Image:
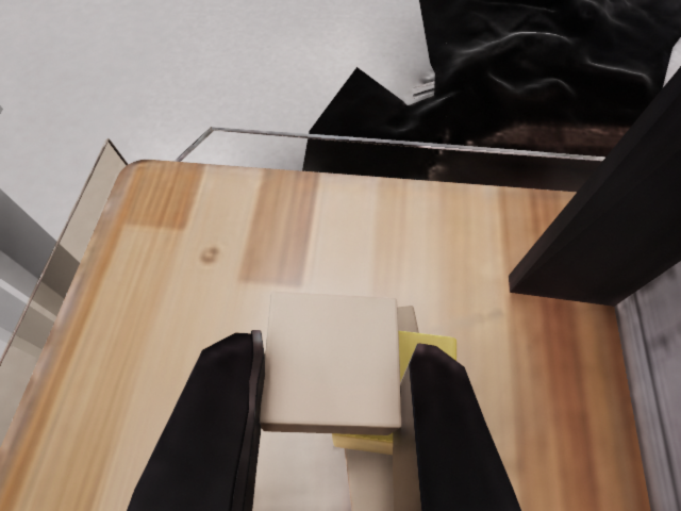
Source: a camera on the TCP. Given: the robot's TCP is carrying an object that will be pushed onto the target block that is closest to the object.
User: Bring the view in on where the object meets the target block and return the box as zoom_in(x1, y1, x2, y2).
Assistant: zoom_in(50, 111, 450, 511)
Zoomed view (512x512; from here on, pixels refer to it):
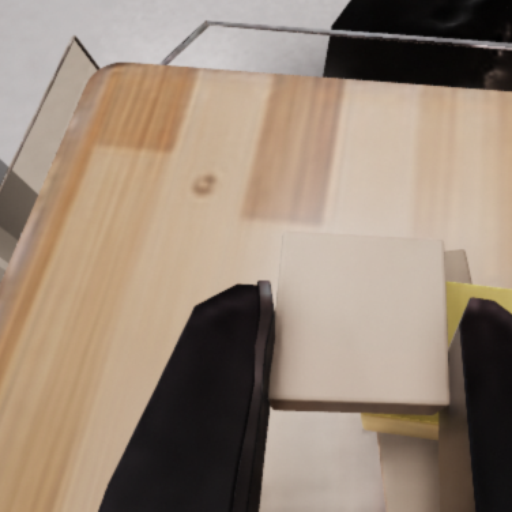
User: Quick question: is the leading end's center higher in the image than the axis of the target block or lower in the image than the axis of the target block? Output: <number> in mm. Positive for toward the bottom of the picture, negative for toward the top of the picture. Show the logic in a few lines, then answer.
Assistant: Leading end at [356, 332], target block at [443, 348]
Gap along the axis ≈ 1.8 mm
Pushed straight on, it lands at [356, 334]
Its miss has a component of 13.4 px toward the top of the picture
Scale that way ≈ 5.22 px/mm
Offset = 13.4 / 5.22 = 2.6 mm
Final answer: -2.6
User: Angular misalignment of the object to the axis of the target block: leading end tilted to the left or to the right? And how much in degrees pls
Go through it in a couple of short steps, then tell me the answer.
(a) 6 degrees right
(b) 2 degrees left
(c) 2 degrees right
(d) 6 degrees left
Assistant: Leading end at [356, 332]
10 mm back along its center line: [360, 319]
If it were straight, that would be at [354, 318]
The difference has a component of 6.1 px to the right
At about 5.67 px/mm, that's 6.1 / 5.67 = 1.1 mm
Its back end leans asin(1.1 / 10) = 6° that way, so its leading end points to the left
Final answer: d
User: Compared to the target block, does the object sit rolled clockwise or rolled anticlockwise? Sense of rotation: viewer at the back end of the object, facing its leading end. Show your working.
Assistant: Across its leading end, its midline runs from [278, 329] to [432, 335]
Matched to the target block, that would run from [279, 320] to [432, 344]
So it's rolled about 6° anticlockwise
Final answer: Anticlockwise
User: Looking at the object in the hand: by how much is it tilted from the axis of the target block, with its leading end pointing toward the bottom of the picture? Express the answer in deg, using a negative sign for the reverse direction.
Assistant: -1
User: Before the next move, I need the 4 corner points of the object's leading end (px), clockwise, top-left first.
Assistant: [284, 256], [430, 264], [435, 415], [271, 410]
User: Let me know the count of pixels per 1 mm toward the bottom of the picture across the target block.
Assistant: 5.3
